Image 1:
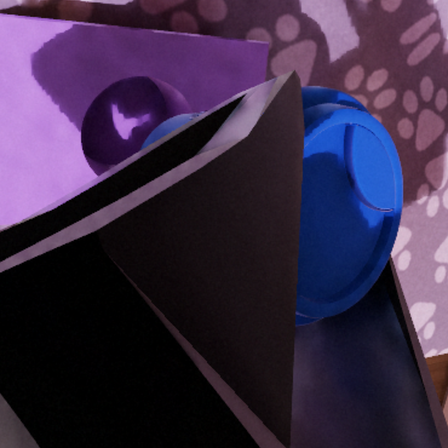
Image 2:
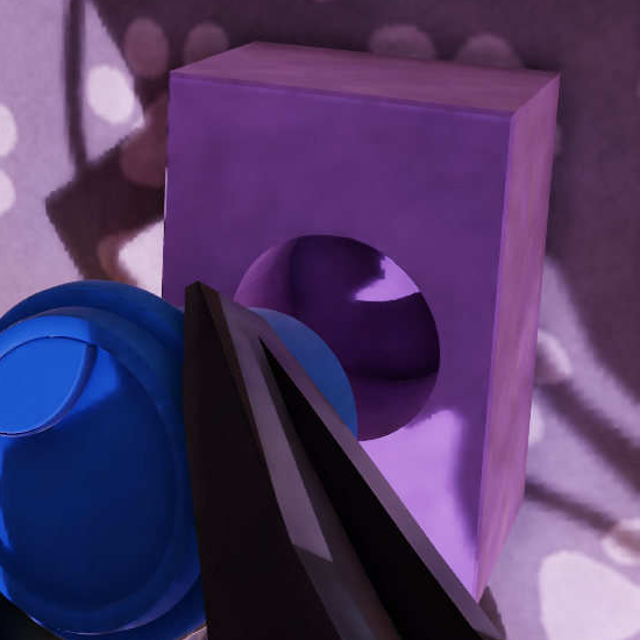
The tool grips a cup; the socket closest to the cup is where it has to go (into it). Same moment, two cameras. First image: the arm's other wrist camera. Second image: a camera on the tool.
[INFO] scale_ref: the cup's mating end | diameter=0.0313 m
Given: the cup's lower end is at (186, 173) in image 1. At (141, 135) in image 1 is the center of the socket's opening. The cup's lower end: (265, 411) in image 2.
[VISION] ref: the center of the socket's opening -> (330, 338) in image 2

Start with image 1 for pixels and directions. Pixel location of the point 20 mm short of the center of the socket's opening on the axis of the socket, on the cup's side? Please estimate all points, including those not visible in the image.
(163, 153)

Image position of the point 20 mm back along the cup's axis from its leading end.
(242, 188)

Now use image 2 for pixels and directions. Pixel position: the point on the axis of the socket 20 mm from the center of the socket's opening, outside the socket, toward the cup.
(285, 384)

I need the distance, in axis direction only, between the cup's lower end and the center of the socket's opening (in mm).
32.5 mm

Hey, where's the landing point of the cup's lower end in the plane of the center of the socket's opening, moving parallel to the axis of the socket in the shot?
(341, 332)

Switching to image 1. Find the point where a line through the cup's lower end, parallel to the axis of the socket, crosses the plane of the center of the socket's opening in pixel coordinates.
(145, 140)

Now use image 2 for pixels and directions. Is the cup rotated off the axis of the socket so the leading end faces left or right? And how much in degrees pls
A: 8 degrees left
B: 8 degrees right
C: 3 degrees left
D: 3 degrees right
B

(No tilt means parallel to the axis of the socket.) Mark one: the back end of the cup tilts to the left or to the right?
left

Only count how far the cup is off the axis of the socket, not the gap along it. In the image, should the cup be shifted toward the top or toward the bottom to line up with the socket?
Toward the bottom

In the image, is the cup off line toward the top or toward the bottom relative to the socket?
Toward the top

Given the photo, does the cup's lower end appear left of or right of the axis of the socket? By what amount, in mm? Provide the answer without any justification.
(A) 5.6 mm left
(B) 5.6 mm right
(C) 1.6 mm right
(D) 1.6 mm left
C

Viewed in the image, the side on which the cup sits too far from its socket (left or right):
Right

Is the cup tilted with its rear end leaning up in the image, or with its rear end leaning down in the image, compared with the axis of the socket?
up

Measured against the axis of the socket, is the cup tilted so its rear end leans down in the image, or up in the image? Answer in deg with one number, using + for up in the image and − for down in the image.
12
